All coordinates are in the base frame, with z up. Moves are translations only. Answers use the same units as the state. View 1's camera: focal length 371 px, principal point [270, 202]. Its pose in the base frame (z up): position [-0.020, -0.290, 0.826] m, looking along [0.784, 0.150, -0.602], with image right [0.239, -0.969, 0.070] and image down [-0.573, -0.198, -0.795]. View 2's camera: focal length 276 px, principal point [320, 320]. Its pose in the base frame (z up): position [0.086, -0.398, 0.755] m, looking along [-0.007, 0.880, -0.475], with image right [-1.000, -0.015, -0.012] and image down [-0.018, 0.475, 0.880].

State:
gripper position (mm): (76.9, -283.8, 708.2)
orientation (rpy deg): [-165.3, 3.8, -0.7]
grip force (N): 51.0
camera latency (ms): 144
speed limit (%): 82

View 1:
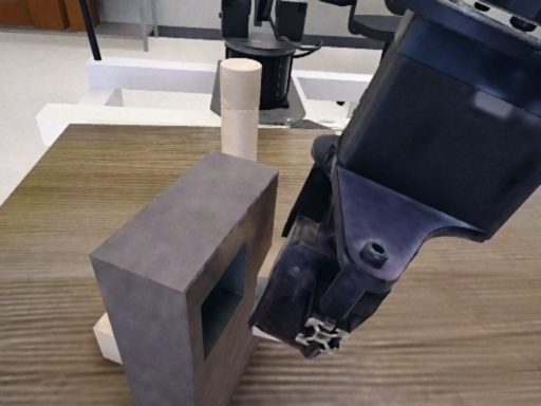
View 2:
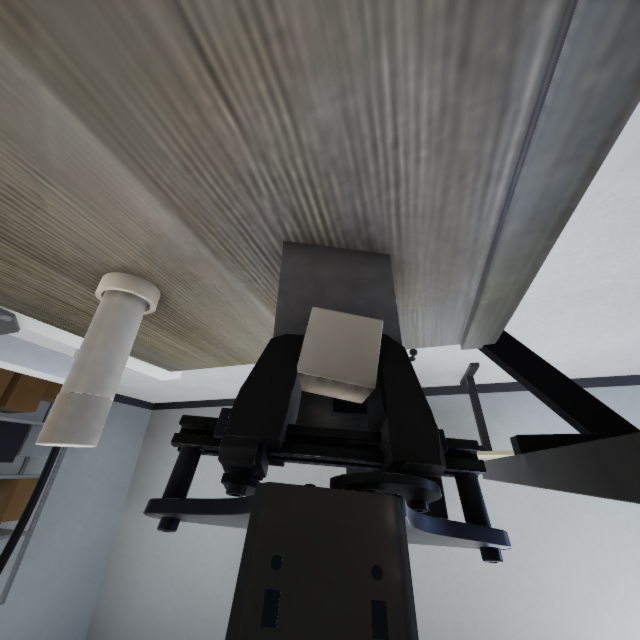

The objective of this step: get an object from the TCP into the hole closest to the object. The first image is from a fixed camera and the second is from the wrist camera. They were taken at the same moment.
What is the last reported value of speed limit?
82%
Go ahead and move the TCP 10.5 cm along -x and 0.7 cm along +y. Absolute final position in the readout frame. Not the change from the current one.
(-28.1, -276.8, 708.2)
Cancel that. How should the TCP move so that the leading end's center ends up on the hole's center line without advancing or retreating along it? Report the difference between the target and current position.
(-16.3, 2.4, 3.3)
